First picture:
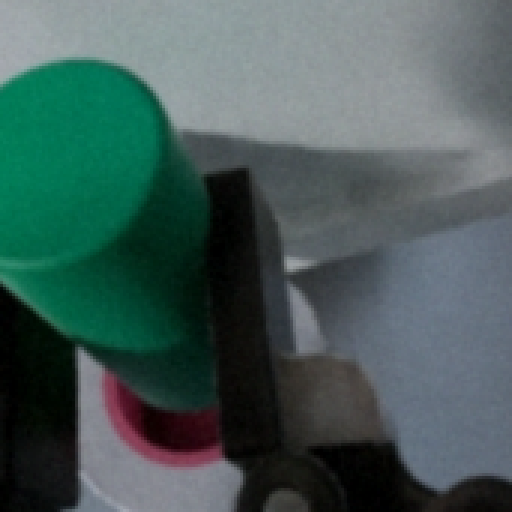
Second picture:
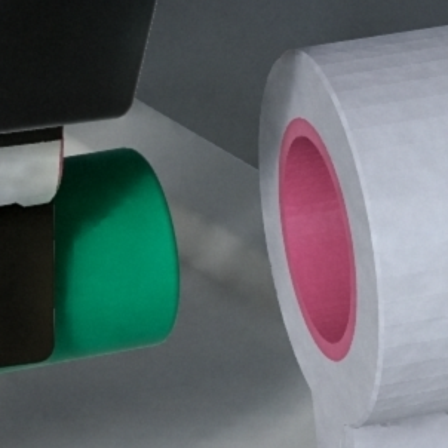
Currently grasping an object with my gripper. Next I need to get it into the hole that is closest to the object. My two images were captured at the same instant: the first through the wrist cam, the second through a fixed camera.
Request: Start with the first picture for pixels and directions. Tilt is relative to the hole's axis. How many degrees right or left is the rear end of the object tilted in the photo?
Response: 3° left.
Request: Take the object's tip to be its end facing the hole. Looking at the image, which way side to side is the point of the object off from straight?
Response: Right
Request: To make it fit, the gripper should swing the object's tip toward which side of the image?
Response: Left
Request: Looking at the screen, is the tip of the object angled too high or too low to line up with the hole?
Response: Too high
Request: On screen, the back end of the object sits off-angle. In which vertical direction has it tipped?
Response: Down
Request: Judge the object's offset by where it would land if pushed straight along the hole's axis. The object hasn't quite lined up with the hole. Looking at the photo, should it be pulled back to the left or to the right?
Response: It should be pulled back to the left.
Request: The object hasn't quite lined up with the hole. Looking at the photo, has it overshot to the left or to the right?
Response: It has overshot to the right.
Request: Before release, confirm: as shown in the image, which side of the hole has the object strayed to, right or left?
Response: Right
